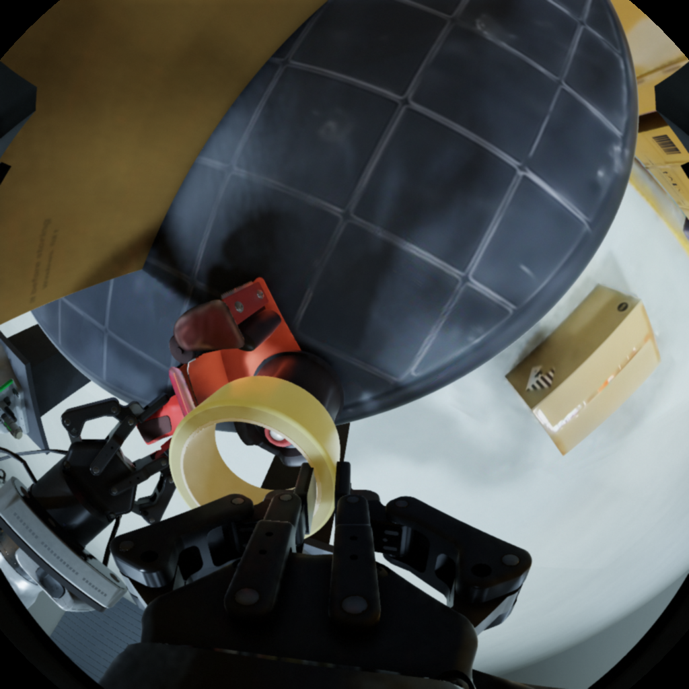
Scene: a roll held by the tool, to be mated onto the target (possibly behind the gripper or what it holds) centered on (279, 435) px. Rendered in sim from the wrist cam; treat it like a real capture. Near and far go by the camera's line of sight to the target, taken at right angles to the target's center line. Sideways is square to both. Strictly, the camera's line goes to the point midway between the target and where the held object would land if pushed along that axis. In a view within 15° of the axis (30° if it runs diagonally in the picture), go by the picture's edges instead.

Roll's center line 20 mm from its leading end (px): (259, 459)
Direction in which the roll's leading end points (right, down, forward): [0.01, -0.16, 0.99]
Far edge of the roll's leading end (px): (244, 492)
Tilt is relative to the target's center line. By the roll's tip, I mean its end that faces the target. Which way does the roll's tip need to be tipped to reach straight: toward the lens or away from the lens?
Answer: Toward the lens, by 13.3°.
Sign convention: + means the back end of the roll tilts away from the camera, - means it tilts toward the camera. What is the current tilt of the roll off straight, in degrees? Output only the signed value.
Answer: -13.3
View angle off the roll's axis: 31.7°
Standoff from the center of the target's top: 12 mm
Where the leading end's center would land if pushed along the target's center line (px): (272, 434)
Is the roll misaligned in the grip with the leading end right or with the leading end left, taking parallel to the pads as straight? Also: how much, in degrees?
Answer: 0.1° right
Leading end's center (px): (267, 444)
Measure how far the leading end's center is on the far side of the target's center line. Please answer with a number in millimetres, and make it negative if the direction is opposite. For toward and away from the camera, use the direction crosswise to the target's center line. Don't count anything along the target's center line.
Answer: 2
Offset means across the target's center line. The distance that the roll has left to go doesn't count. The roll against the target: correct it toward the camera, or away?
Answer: toward the camera
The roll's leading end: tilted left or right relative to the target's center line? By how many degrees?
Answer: 0.1° left
